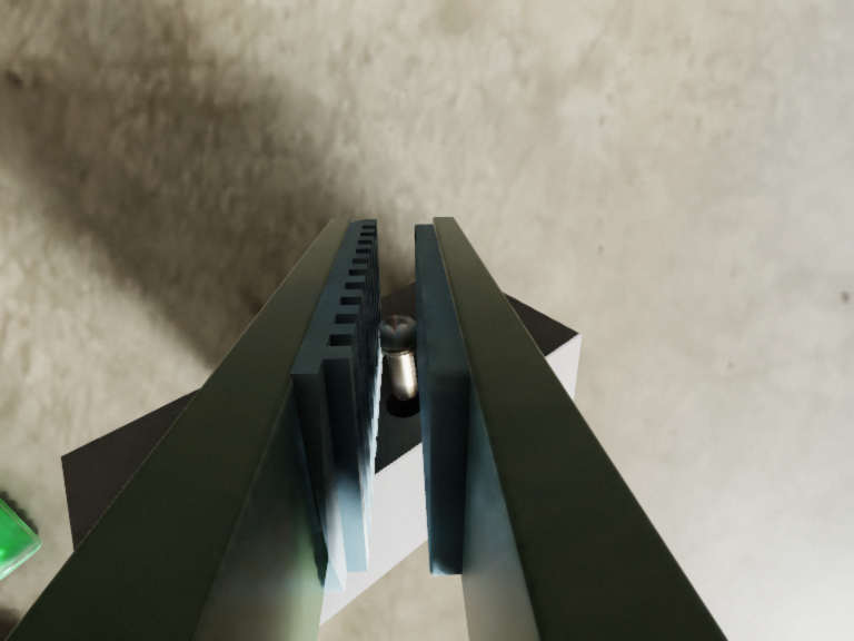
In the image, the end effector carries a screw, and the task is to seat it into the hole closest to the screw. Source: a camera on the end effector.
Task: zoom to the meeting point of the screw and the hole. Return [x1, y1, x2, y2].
[360, 310, 500, 450]
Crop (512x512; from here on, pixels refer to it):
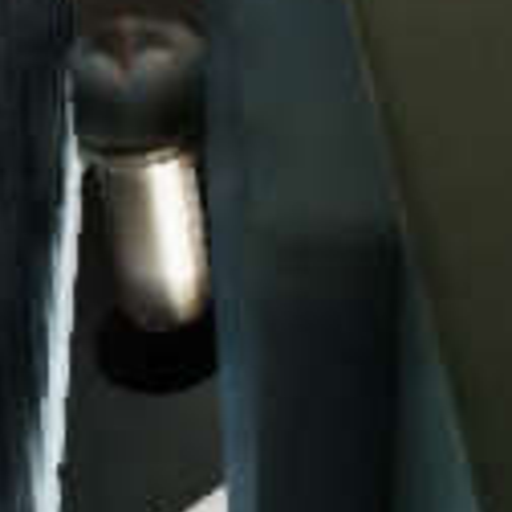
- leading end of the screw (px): (167, 300)
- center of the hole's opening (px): (163, 339)
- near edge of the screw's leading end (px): (173, 333)
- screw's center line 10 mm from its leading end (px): (142, 150)
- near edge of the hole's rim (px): (172, 394)
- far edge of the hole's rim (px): (154, 289)
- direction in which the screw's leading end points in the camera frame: [0.09, 0.80, 0.59]
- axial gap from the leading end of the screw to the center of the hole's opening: 0.0006 m
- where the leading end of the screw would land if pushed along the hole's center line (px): (168, 309)
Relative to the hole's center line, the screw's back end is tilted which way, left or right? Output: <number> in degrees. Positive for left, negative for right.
-0.6
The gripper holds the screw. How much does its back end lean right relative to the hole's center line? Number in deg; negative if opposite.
0.6
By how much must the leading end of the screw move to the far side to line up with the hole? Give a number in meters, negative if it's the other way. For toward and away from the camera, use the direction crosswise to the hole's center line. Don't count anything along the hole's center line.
-0.0020
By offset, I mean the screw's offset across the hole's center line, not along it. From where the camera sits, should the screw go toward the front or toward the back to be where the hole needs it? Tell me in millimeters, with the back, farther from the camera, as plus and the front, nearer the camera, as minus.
-2.0 mm
